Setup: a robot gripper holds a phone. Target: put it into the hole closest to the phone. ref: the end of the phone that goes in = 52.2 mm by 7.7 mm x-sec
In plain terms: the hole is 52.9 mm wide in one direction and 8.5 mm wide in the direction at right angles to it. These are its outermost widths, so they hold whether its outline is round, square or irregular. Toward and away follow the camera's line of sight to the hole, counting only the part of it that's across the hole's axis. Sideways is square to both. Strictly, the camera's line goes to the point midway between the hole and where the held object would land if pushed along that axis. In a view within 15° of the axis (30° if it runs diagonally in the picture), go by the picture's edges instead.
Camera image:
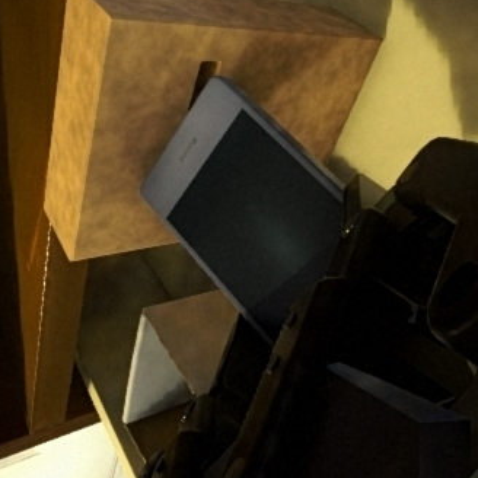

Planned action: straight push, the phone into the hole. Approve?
Not yet. Tilt the phone's rear end 2.3° left and 17.7° toward the camera, pivoting on its leading end. Turn it 17.0° counterclockwise, as seen from its rear end. Move the phone 0.5 cm right and 0.8 cm away from the camera. Then push it straight in.
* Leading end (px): (178, 134)
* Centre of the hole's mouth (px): (192, 129)
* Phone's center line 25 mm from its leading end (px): (226, 183)
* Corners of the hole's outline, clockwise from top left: (201, 60), (222, 61), (186, 187), (167, 189)
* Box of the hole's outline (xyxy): [167, 60, 222, 189]
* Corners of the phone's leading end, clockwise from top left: (212, 71), (225, 75), (149, 188), (135, 189)
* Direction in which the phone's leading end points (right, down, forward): [-0.64, -0.68, 0.35]
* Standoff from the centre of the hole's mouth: 0.5 cm
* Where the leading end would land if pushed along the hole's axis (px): (171, 125)
